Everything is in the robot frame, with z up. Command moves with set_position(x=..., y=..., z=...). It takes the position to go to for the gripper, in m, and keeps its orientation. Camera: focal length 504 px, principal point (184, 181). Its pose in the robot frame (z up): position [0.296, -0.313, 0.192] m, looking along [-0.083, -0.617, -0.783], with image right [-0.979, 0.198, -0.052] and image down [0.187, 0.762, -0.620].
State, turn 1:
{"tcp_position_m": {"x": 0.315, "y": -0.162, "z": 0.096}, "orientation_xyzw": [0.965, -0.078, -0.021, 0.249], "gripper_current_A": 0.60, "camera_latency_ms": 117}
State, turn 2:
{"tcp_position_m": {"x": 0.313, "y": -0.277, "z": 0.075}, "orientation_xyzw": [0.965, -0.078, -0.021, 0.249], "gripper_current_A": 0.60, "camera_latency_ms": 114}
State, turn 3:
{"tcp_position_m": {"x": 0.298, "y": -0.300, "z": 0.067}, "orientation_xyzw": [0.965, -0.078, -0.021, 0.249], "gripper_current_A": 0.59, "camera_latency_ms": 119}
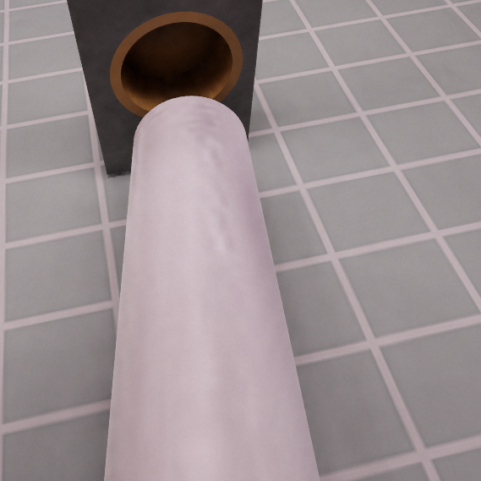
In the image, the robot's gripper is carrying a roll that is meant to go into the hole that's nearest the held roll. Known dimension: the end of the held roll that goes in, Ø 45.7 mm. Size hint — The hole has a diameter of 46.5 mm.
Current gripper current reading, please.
0.59 A
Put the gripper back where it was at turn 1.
set_position(x=0.315, y=-0.162, z=0.096)
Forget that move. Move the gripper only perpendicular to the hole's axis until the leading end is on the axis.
set_position(x=0.297, y=-0.300, z=0.084)
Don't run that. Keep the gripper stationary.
set_position(x=0.298, y=-0.300, z=0.067)
